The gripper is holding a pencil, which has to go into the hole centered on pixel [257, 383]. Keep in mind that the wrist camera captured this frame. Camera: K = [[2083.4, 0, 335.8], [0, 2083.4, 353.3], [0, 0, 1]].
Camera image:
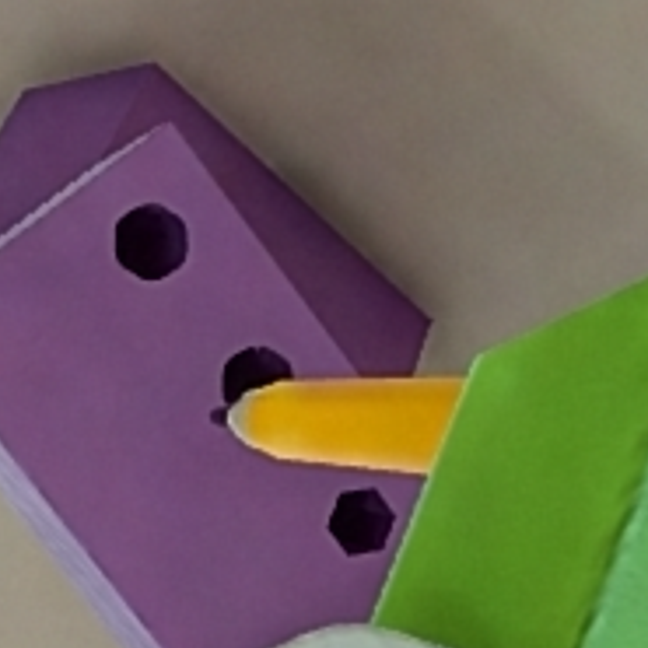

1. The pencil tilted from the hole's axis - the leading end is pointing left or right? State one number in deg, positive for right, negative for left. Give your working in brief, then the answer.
Leading end at (215, 416)
50 mm back along its center line: (360, 423)
If it were straight, that would be at (347, 423)
The difference has a component of 12.7 px right
At about 11.22 px/mm, that's 12.7 / 11.22 = 1.1 mm
Its rear end leans asin(1.1 / 50) = 1° that way, so its leading end points left
Final answer: -1
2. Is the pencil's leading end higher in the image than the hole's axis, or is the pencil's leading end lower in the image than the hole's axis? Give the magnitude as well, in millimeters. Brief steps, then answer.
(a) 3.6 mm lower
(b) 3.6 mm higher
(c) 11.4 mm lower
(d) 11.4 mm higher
Leading end at (215, 416), hole at (257, 383)
Gap along the axis ≈ 14.4 mm
Pushed straight in, it lands at (187, 415)
Its miss has a component of 31.4 px down in the image
Scale that way ≈ 8.66 px/mm
Offset = 31.4 / 8.66 = 3.6 mm
Final answer: a
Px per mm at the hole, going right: 8.4
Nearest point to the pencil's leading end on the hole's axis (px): (290, 383)
